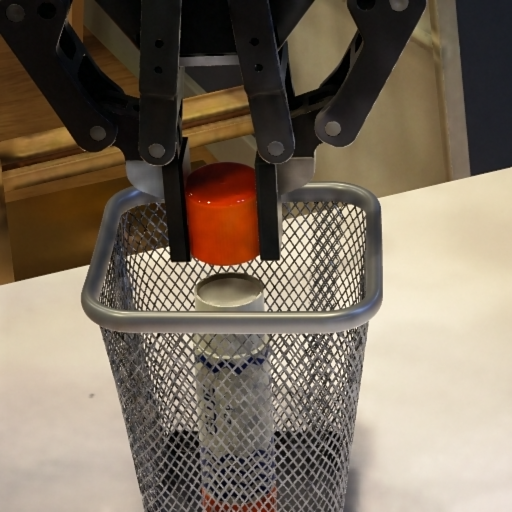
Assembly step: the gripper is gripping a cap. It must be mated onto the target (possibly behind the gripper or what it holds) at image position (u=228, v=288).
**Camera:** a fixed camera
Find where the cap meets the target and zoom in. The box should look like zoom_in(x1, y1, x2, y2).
zoom_in(140, 140, 330, 330)
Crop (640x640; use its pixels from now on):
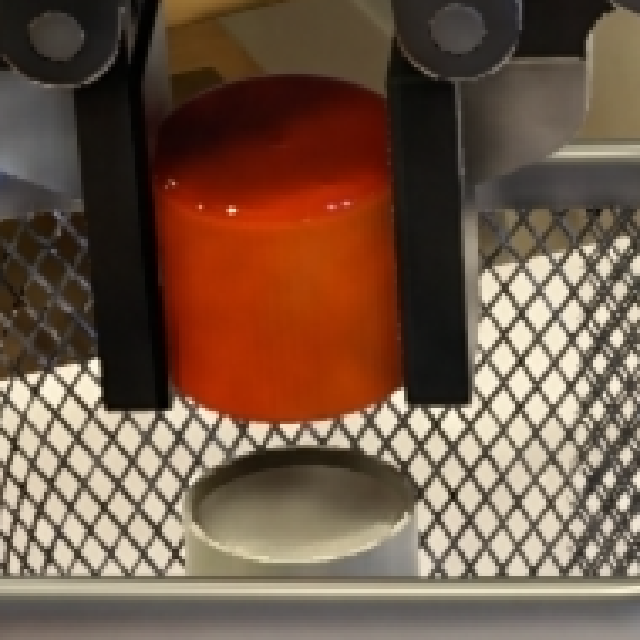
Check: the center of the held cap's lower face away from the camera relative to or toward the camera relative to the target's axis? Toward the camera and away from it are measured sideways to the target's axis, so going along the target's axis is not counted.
Away
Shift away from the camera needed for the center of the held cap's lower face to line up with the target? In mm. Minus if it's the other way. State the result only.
-4.1
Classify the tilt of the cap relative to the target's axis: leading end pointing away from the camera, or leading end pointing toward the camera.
Away
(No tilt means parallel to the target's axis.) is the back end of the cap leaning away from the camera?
no
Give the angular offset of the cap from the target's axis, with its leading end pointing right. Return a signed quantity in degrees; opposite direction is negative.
1
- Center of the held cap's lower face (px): (296, 347)
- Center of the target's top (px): (299, 501)
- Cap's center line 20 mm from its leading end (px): (282, 179)
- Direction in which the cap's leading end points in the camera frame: [0.06, 0.82, 0.58]
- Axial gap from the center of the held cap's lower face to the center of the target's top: 15.4 mm
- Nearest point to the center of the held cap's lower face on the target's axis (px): (292, 367)
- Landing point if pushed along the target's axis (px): (303, 481)
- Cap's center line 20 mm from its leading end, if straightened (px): (286, 167)
